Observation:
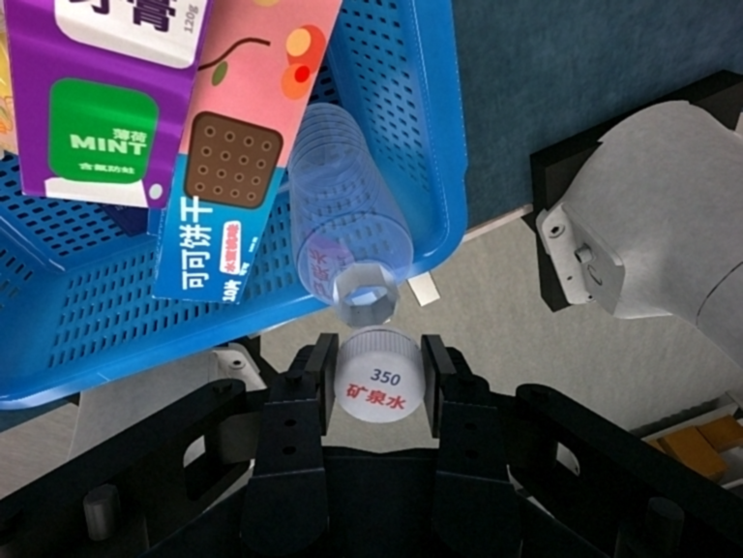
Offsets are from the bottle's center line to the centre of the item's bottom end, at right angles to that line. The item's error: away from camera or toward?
Away from the camera.
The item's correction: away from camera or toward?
Toward the camera.
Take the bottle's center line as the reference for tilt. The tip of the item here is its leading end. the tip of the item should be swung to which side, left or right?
left
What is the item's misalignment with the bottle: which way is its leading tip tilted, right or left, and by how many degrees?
Right, 9 degrees
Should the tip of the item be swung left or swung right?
It should be swung left.
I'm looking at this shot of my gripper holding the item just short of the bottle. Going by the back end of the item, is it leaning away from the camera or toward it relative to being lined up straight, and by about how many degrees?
Toward the camera, 17°
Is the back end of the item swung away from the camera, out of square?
No
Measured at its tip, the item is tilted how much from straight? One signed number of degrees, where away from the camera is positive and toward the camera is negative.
+17°
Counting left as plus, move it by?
-1.6 mm
